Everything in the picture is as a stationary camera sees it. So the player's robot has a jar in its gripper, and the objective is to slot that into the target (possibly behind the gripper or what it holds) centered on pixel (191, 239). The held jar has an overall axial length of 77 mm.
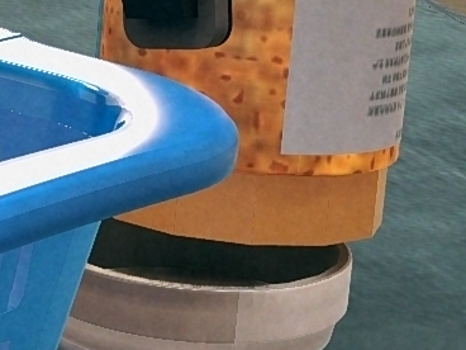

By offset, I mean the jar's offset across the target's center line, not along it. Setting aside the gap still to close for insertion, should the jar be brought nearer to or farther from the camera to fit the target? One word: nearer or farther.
nearer
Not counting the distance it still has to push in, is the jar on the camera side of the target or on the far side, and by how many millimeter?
On the far side, 4.7 mm.
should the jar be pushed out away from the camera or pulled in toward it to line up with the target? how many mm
pulled in toward the camera, 4.7 mm
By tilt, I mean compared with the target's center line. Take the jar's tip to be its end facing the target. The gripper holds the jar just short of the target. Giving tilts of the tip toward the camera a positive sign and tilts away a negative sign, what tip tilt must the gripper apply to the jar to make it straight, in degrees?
-4°
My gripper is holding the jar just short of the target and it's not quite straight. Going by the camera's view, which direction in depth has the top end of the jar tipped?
Away from the camera
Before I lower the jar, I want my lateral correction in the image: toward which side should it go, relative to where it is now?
The left.
